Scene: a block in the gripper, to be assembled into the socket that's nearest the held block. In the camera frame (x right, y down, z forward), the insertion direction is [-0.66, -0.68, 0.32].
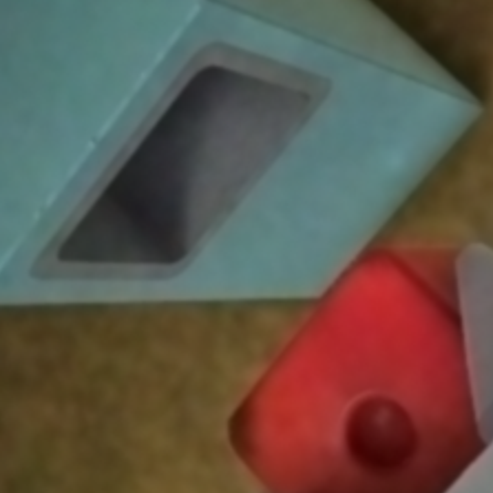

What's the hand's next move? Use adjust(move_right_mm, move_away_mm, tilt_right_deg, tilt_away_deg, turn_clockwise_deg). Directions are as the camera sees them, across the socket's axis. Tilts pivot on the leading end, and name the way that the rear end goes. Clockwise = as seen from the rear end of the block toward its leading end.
adjust(0.0, 0.0, -1, 0, 2)
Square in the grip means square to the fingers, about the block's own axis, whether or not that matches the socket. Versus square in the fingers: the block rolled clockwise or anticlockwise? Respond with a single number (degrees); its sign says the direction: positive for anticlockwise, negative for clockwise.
5
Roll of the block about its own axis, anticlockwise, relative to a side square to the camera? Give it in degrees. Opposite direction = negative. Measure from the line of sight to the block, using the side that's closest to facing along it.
19
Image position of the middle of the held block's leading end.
(340, 330)
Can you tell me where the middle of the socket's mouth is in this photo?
(190, 174)
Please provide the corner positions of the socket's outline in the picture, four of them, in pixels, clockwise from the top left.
(204, 61), (316, 96), (179, 264), (49, 261)
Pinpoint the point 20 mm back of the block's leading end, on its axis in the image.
(445, 435)
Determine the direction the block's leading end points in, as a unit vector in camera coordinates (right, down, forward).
[-0.67, -0.67, 0.32]
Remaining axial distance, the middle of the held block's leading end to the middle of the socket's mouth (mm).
32.0 mm
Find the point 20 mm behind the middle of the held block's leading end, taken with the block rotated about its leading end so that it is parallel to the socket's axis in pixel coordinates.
(443, 437)
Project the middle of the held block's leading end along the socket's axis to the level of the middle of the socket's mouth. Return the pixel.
(190, 173)
